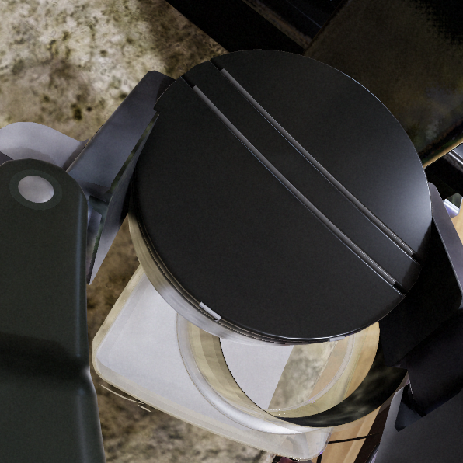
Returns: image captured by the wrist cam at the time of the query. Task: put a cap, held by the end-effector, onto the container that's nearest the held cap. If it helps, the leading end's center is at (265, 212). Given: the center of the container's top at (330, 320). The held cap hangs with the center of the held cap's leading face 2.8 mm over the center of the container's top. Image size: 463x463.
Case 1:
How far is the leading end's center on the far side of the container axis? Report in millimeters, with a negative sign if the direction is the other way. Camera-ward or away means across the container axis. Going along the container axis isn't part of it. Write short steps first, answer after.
Leading end at (265, 212), container at (330, 320)
Gap along the axis ≈ 2.8 mm
Pushed straight on, it lands at (260, 216)
Its miss has a component of 26.6 px toward the camera
Scale that way ≈ 4.22 px/mm
Offset = 26.6 / 4.22 = 6.3 mm
Final answer: -6.3
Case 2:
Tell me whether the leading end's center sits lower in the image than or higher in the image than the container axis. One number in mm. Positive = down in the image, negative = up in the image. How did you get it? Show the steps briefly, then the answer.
Leading end at (265, 212), container at (330, 320)
Gap along the axis ≈ 2.8 mm
Pushed straight on, it lands at (260, 216)
Its miss has a component of 123.1 px up in the image
Scale that way ≈ 4.59 px/mm
Offset = 123.1 / 4.59 = 26.8 mm
Final answer: -26.8
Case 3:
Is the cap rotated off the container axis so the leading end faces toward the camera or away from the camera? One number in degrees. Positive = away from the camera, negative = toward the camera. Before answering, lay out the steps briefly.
Leading end at (265, 212)
20 mm back along its center line: (304, 175)
If it were straight, that would be at (310, 178)
The difference has a component of 3.9 px toward the camera
At about 4.98 px/mm, that's 3.9 / 4.98 = 0.8 mm
Its rear end leans asin(0.8 / 20) = 2° that way, so its leading end points away from the camera
Final answer: 2
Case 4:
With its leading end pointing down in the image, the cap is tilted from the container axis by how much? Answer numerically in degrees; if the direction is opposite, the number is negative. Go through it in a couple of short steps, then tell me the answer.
Leading end at (265, 212)
20 mm back along its center line: (304, 175)
If it were straight, that would be at (310, 178)
The difference has a component of 4.8 px up in the image
At about 5.76 px/mm, that's 4.8 / 5.76 = 0.8 mm
Its rear end leans asin(0.8 / 20) = 2° that way, so its leading end points down in the image
Final answer: 2
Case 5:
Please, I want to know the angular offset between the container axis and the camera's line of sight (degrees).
31°
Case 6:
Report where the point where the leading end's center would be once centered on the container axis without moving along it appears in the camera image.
(337, 319)
